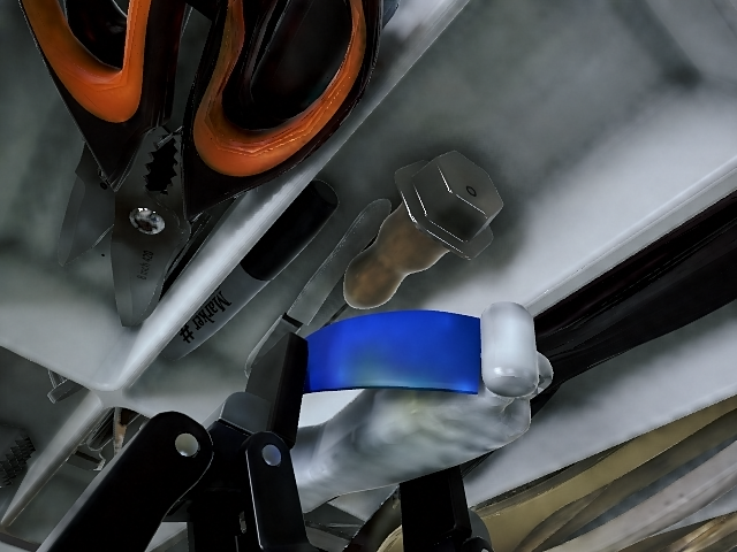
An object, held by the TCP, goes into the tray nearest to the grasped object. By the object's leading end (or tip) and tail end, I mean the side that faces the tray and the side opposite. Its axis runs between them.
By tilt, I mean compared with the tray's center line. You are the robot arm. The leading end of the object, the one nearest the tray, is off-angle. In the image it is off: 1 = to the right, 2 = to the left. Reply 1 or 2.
1

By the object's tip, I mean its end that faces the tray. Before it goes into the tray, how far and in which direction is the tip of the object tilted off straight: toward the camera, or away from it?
6° toward the camera

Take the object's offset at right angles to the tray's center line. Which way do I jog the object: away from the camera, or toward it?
toward

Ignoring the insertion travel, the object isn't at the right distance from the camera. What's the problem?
It's too far from the camera.

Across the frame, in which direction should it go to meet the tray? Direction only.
left

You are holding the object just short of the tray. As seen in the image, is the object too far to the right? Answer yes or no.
Yes

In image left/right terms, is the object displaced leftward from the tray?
No
